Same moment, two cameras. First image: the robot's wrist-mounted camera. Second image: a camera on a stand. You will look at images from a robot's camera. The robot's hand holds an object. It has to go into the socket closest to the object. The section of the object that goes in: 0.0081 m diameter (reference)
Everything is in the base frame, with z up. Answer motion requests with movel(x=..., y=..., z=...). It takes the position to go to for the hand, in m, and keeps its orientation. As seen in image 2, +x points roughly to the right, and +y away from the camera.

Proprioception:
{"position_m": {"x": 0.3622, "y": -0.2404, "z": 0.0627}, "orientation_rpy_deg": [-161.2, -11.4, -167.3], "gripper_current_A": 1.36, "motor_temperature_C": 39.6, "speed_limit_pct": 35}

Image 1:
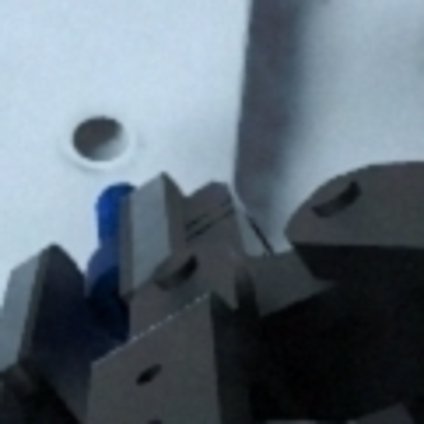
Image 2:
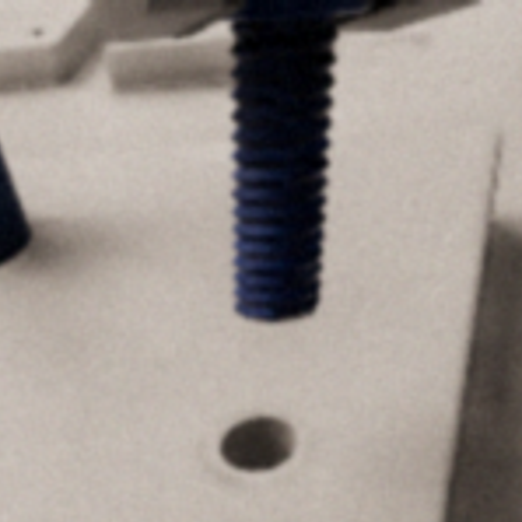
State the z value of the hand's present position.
0.0627
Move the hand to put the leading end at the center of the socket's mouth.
movel(x=0.3590, y=-0.2393, z=0.0463)
